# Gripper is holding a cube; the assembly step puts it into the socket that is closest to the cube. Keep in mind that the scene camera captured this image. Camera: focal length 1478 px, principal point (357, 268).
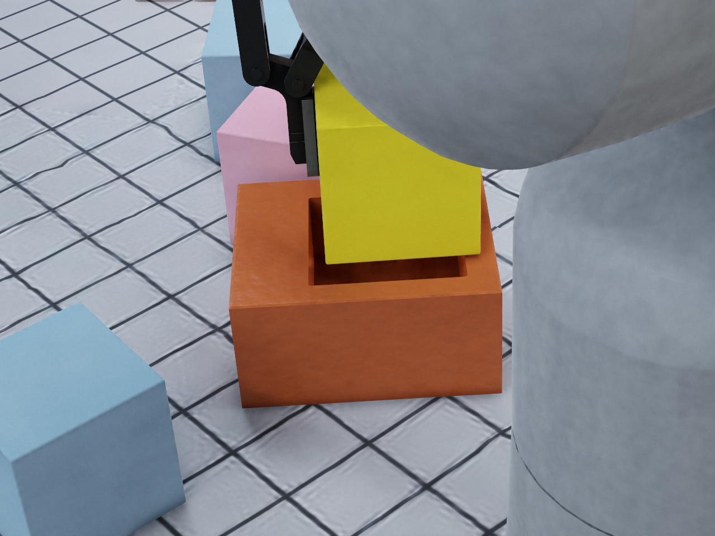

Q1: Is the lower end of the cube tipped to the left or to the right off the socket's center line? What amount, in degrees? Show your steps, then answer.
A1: Lower end at (397, 217)
30 mm back along its center line: (395, 163)
If it were straight, that would be at (395, 164)
The difference has a component of 0.4 px to the right
At about 2.17 px/mm, that's 0.4 / 2.17 = 0.2 mm
Its rear end leans asin(0.2 / 30) = 0° that way
Final answer: 0°
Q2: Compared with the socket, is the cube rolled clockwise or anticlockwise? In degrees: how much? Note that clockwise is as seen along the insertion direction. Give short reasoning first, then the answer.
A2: Across its lower end, its midline runs from (323, 222) to (472, 212)
Matched to the socket, that would run from (323, 221) to (472, 213)
So it's rolled about 1° anticlockwise
Final answer: Anticlockwise, 1°
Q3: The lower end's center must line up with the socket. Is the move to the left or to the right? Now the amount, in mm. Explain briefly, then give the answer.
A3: Lower end at (397, 217), socket at (384, 235)
Gap along the axis ≈ 1.0 mm
Pushed straight in, it lands at (398, 219)
Its miss has a component of 14.0 px to the right
Scale that way ≈ 2.13 px/mm
Offset = 14.0 / 2.13 = 6.6 mm
Final answer: Left, 6.6 mm
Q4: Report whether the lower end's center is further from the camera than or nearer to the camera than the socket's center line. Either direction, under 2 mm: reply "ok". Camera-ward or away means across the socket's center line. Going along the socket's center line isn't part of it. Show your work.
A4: Lower end at (397, 217), socket at (384, 235)
Gap along the axis ≈ 1.0 mm
Pushed straight in, it lands at (398, 219)
Its miss has a component of 15.6 px further from the camera
Scale that way ≈ 1.22 px/mm
Offset = 15.6 / 1.22 = 12.8 mm
Final answer: Further
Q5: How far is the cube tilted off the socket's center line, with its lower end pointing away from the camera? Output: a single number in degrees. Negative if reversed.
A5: -1
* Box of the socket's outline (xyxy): [308, 189, 467, 285]
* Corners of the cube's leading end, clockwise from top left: (321, 182), (464, 173), (480, 255), (325, 265)
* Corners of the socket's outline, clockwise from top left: (308, 197), (455, 189), (467, 276), (308, 285)
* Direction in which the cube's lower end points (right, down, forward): [0.05, 0.81, 0.59]
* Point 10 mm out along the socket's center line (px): (383, 217)
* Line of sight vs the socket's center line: 55°
